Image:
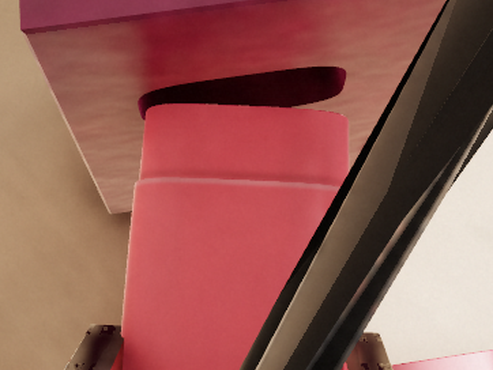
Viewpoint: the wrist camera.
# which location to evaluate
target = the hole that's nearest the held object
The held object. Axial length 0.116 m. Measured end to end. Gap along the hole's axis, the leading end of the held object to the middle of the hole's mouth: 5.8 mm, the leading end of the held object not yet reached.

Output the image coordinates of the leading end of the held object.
(247,122)
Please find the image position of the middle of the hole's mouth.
(243,95)
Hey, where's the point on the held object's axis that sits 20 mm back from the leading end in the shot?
(242,221)
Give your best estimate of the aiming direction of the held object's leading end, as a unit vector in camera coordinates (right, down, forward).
[0.04, -0.88, 0.47]
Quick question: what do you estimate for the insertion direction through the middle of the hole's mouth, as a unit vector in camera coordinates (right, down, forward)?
[-0.15, -0.87, 0.47]
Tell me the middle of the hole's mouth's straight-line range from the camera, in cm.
19.1 cm
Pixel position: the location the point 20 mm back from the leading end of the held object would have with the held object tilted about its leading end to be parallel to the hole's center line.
(262,220)
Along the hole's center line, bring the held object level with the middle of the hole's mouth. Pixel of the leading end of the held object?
(243,95)
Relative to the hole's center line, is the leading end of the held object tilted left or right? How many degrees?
11.2 degrees right
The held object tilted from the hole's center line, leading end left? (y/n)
no
